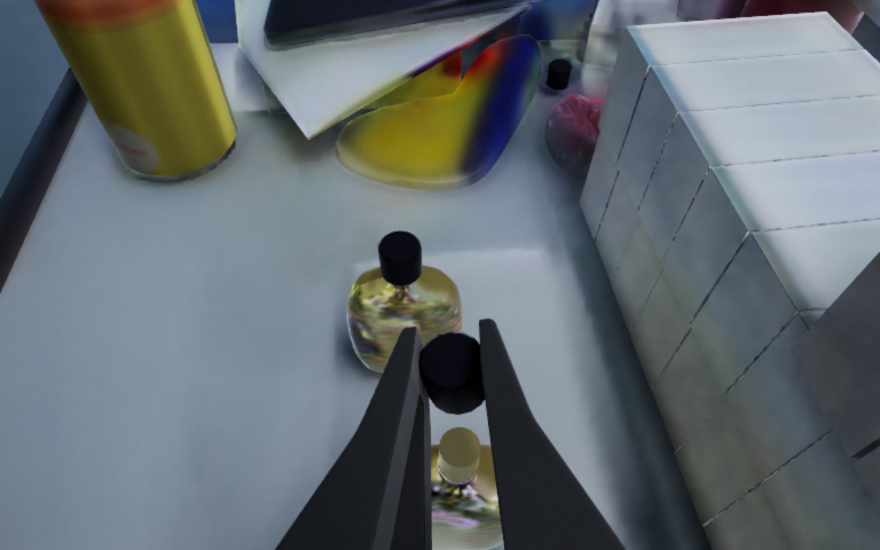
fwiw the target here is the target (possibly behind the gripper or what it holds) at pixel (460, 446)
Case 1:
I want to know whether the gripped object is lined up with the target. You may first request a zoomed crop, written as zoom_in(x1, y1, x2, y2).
zoom_in(390, 310, 560, 480)
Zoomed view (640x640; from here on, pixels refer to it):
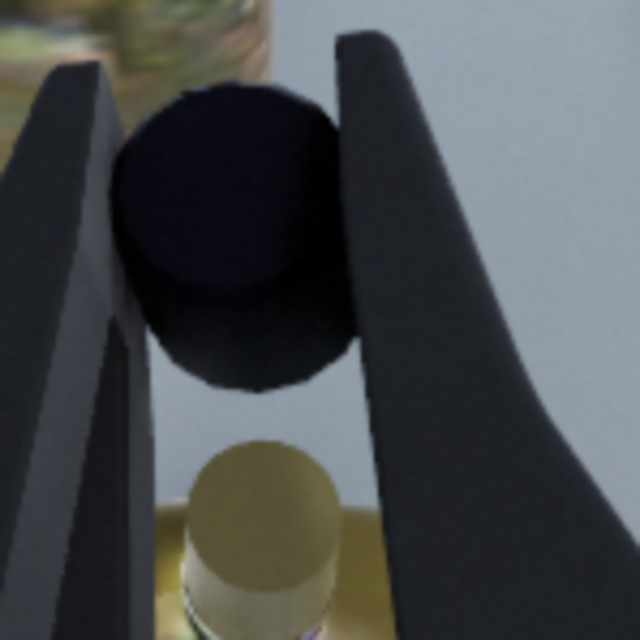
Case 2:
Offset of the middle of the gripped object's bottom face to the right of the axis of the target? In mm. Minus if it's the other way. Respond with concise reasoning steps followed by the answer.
Lower end at [258, 282], target at [264, 514]
Gap along the axis ≈ 29.5 mm
Pushed straight on, it lands at [248, 468]
Its miss has a component of 17.9 px to the left
Scale that way ≈ 13.58 px/mm
Offset = 17.9 / 13.58 = 1.3 mm
Answer: -1.3
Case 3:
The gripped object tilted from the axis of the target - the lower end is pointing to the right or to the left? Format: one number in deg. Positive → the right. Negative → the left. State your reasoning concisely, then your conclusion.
Lower end at [258, 282]
10 mm back along its center line: [238, 212]
If it were straight, that would be at [262, 204]
The difference has a component of 23.7 px to the left
At about 16.62 px/mm, that's 23.7 / 16.62 = 1.4 mm
Its upper end leans asin(1.4 / 10) = 8° that way, so its lower end points to the right
Answer: 8
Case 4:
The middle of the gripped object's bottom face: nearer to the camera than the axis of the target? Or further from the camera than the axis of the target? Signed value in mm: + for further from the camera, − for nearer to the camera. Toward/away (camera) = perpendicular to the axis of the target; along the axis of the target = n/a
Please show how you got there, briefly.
Lower end at [258, 282], target at [264, 514]
Gap along the axis ≈ 29.5 mm
Pushed straight on, it lands at [248, 468]
Its miss has a component of 45.1 px further from the camera
Scale that way ≈ 13.11 px/mm
Offset = 45.1 / 13.11 = 3.4 mm
Answer: 3.4
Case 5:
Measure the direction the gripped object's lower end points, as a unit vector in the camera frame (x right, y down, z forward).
[0.15, 0.57, 0.81]
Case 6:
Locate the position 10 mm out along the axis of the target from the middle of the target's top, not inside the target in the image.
[267, 459]
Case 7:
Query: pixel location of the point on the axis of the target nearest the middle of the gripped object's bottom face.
[276, 333]
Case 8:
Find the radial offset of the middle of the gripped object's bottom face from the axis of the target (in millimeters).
3.7 mm
